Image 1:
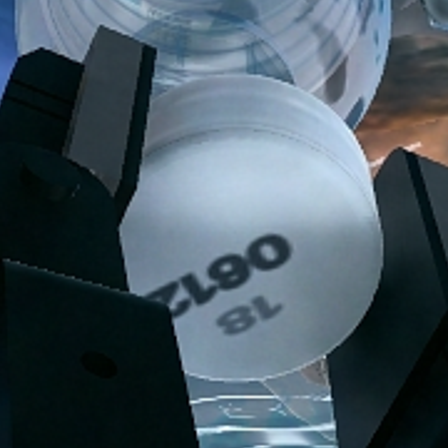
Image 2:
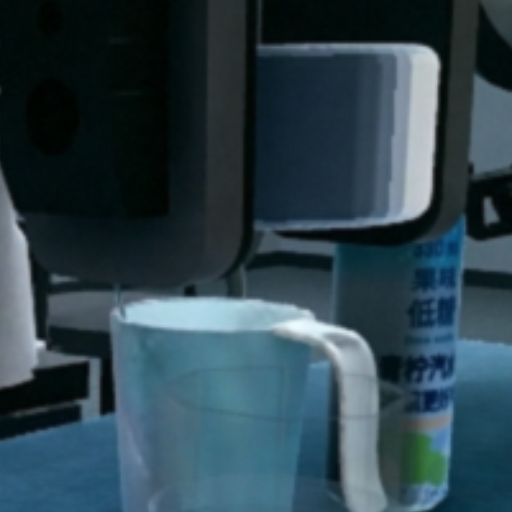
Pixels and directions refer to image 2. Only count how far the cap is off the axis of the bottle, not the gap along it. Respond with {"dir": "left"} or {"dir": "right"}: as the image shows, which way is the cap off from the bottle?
{"dir": "left"}

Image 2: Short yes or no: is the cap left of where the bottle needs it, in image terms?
Yes

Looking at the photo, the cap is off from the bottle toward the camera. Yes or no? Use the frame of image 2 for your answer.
No

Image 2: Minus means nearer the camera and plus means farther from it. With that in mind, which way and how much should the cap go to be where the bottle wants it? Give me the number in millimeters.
-4.7 mm

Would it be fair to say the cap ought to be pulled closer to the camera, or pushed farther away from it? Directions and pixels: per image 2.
pulled
